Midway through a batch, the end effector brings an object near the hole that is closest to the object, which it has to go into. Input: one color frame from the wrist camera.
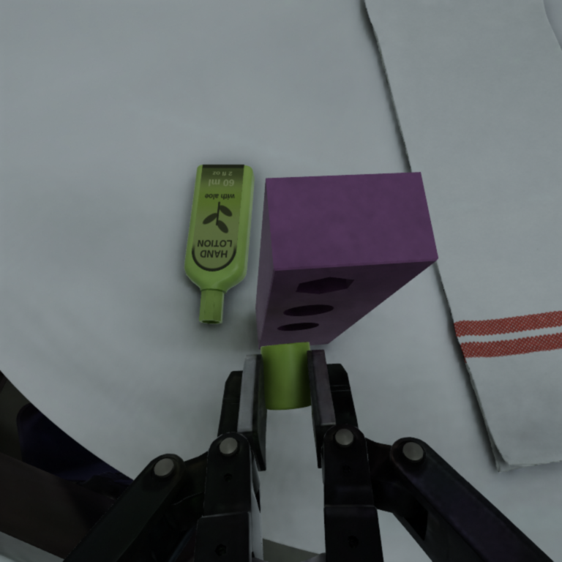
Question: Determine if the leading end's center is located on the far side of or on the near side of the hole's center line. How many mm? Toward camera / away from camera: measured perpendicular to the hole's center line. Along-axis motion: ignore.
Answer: Near side, 2 mm
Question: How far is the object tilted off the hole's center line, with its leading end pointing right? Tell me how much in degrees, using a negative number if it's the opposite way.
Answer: 0
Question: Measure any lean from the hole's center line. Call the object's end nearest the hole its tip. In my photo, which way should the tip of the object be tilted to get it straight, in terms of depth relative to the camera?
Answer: Away from the camera
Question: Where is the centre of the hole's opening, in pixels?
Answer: (308, 310)
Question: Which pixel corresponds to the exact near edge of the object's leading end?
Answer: (284, 343)
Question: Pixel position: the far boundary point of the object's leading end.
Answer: (285, 344)
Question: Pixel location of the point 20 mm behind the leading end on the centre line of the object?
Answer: (290, 395)
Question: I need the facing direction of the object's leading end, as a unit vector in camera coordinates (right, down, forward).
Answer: [-0.10, -0.98, 0.18]
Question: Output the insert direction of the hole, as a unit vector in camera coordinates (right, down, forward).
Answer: [-0.09, -0.96, 0.28]
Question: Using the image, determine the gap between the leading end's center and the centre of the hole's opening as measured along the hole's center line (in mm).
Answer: 13 mm
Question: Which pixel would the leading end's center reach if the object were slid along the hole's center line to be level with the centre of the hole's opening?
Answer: (281, 312)
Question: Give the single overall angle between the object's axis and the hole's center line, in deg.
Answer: 6°
